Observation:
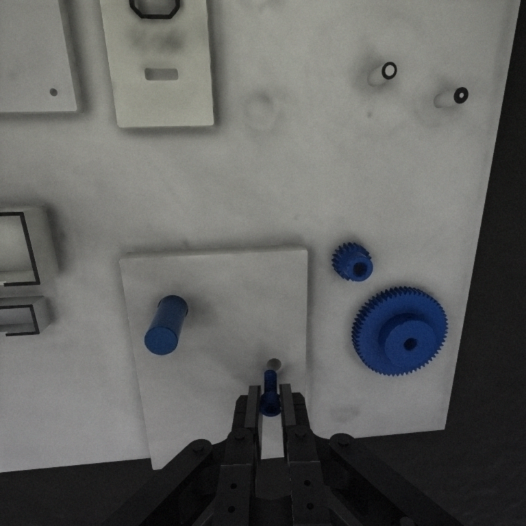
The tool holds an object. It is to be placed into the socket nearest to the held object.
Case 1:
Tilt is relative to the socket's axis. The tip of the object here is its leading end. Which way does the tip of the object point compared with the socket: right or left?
Right
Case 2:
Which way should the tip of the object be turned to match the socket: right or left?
Left
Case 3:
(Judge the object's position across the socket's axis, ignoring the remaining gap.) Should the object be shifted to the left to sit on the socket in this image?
No
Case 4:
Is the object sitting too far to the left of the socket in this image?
Yes
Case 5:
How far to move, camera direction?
4.9 mm toward the camera.
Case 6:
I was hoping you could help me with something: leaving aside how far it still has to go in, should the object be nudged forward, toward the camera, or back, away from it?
forward
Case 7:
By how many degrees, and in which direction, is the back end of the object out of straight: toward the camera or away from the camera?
9°, away from the camera
